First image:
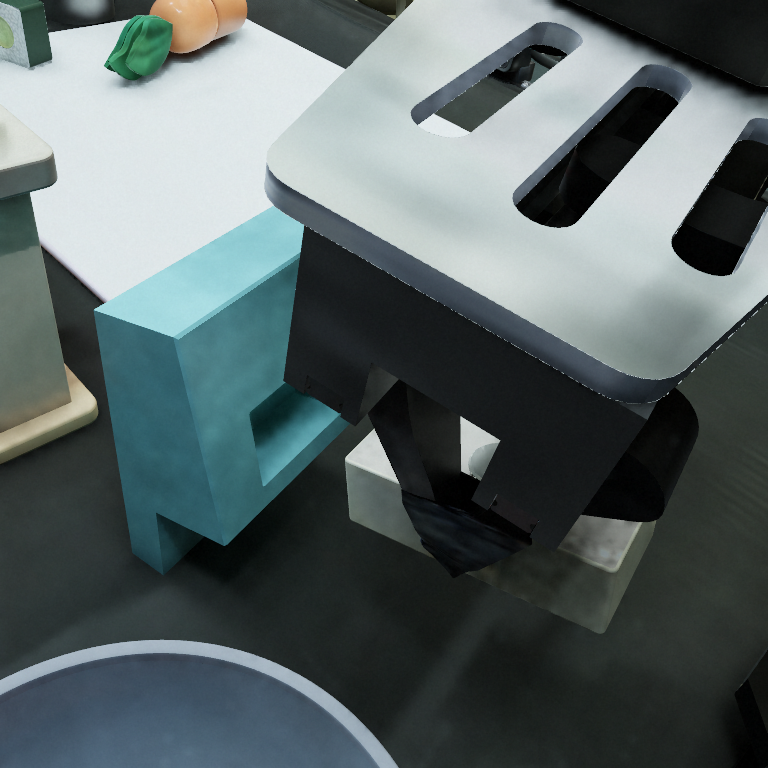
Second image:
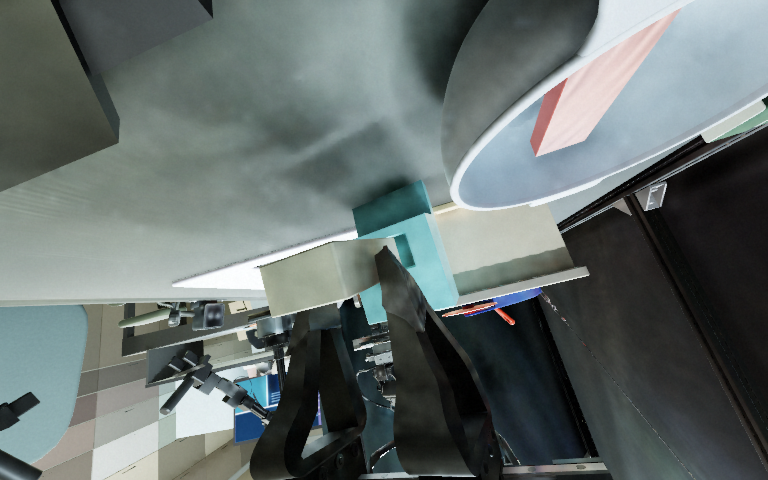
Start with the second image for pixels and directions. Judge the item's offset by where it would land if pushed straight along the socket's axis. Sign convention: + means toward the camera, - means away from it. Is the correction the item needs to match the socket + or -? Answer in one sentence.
The correction is -.

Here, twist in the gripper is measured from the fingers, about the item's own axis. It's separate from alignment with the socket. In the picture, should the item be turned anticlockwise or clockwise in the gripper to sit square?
anticlockwise

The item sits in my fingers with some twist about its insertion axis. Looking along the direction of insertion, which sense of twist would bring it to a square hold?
Counterclockwise
